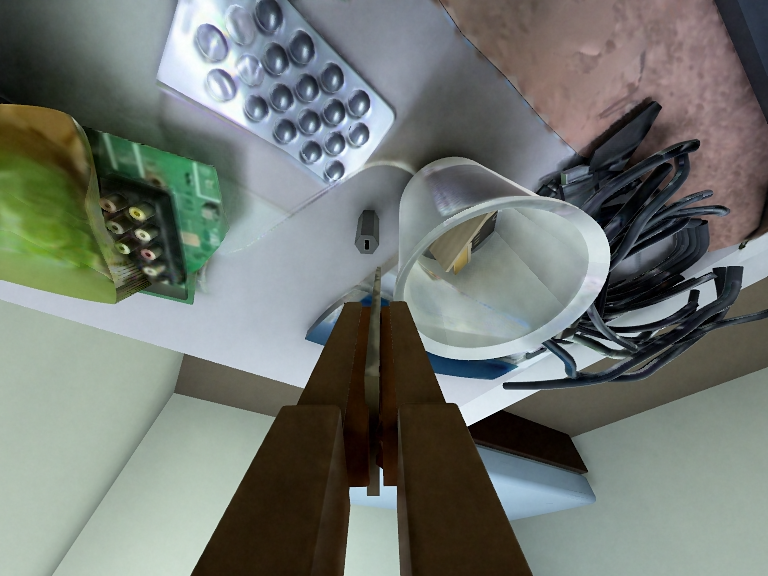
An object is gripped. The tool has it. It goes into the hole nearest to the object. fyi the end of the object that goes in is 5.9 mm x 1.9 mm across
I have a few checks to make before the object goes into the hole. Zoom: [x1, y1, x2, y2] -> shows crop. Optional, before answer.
[320, 220, 430, 330]
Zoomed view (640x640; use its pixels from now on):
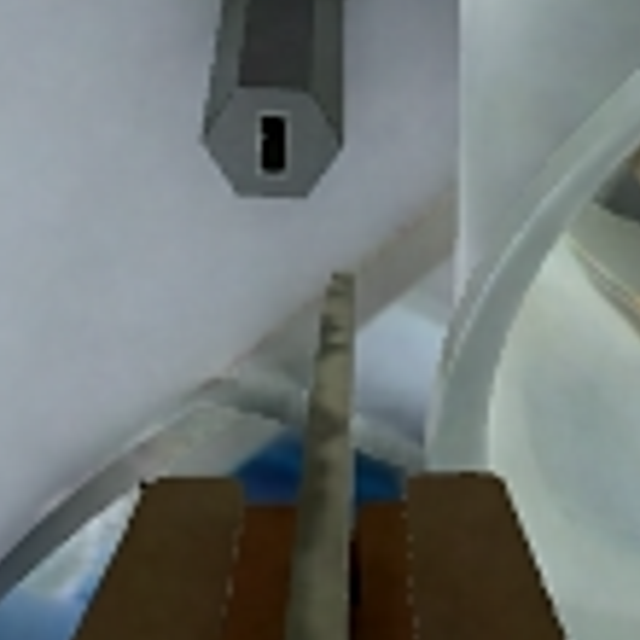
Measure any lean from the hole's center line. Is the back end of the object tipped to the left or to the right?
left
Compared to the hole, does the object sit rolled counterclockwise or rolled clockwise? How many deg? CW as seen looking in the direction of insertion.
Can't tell exactly from this view: somewhere between 14° clockwise and 14° counterclockwise. A closer look or another angle would help.
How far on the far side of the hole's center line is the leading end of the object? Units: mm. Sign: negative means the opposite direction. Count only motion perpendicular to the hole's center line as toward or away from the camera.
1
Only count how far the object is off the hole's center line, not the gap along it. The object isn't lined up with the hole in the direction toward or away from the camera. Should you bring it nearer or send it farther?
Nearer
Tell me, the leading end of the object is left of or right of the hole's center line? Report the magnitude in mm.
right, 8 mm
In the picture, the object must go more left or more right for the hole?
More left
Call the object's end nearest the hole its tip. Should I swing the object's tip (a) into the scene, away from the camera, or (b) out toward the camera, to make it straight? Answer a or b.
b
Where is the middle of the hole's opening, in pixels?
(272, 144)
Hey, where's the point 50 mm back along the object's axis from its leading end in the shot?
(335, 441)
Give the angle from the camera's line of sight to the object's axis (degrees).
12°
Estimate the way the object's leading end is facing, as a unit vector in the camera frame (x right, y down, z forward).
[-0.01, -0.28, 0.96]
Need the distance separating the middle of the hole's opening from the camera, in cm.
15.6 cm
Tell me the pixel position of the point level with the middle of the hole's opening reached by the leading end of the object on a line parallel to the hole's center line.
(343, 160)
